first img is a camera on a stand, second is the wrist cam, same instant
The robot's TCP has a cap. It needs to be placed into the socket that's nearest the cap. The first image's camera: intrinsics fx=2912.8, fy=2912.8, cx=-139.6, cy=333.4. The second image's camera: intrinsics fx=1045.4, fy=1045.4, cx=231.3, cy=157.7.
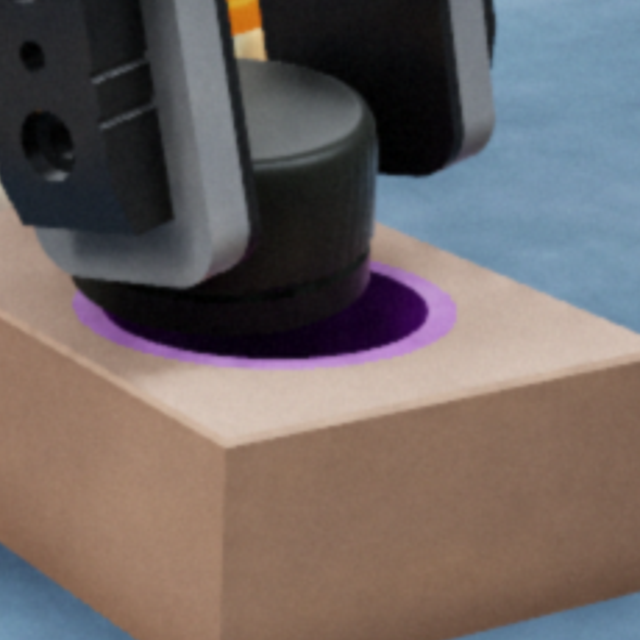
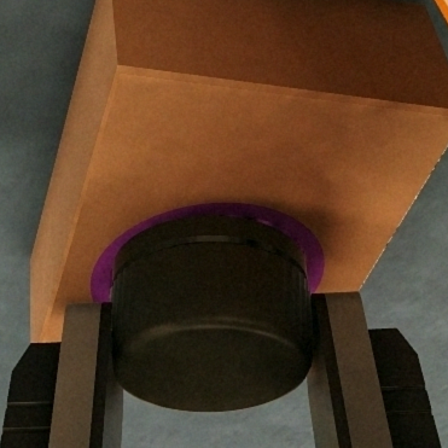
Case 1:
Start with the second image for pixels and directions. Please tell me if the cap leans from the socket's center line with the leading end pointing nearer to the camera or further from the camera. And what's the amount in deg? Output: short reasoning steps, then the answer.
If it were straight, the cap would be seen about 53° from end-on
It's seen about 58° from end-on
Its back end leans 58 - 53 = 5° further from the camera, so its leading end points nearer to the camera
Answer: 5° nearer

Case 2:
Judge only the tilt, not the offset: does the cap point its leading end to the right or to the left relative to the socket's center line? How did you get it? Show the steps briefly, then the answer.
Leading end at [209, 268]
10 mm back along its center line: [210, 327]
If it were straight, that would be at [218, 324]
The difference has a component of 7.9 px to the left
At about 6.95 px/mm, that's 7.9 / 6.95 = 1.1 mm
Its back end leans asin(1.1 / 10) = 6° that way, so its leading end points to the right
Answer: right

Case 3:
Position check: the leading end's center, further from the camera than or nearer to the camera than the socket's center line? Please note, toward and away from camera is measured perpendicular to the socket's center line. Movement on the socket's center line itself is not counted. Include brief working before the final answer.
The second image: leading end at [209, 268], socket at [208, 280]
The first image: leading end at [218, 271], socket at [263, 304]
Let g be the gap along the axis, d the offset away from the second image's camera, and s the offset to the right in the second image
s ≈ 0.4 mm
In the second image it looks -1.6 mm out along the axis: 0.81 g + 0.59 d = -1.6
In the first image it looks 3.1 mm out along the axis: 0.95 g - 0.18 d + 0.26 s = 3.1
Solving: g = 2.1 mm, d = -5.6 mm
Answer: nearer
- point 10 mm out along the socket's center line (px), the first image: [266, 205]
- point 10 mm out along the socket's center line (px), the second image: [216, 333]
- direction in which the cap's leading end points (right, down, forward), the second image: [-0.02, -0.79, 0.62]
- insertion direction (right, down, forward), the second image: [-0.13, -0.72, 0.68]
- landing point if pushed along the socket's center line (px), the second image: [208, 257]
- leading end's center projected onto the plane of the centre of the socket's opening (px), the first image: [218, 291]
